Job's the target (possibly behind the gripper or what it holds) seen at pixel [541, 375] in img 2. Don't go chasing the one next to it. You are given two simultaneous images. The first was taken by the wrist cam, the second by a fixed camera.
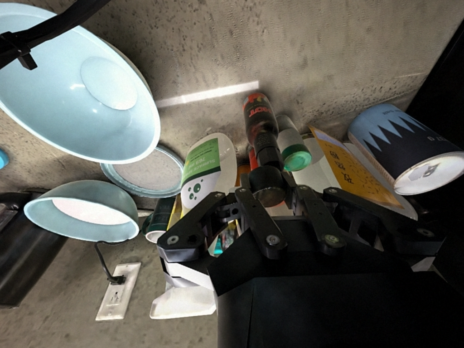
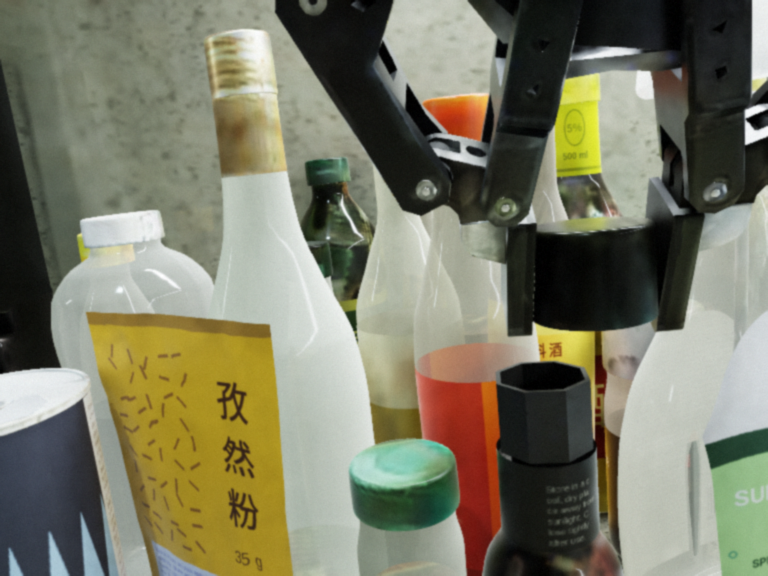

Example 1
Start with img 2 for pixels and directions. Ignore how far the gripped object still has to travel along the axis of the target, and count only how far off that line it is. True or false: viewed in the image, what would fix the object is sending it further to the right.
False

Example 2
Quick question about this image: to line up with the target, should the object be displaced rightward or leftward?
It should be displaced leftward.

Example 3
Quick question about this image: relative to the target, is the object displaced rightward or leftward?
It's displaced rightward.

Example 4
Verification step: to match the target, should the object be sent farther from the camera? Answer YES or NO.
YES

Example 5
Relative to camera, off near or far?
Near

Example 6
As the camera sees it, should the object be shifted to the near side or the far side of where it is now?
the far side
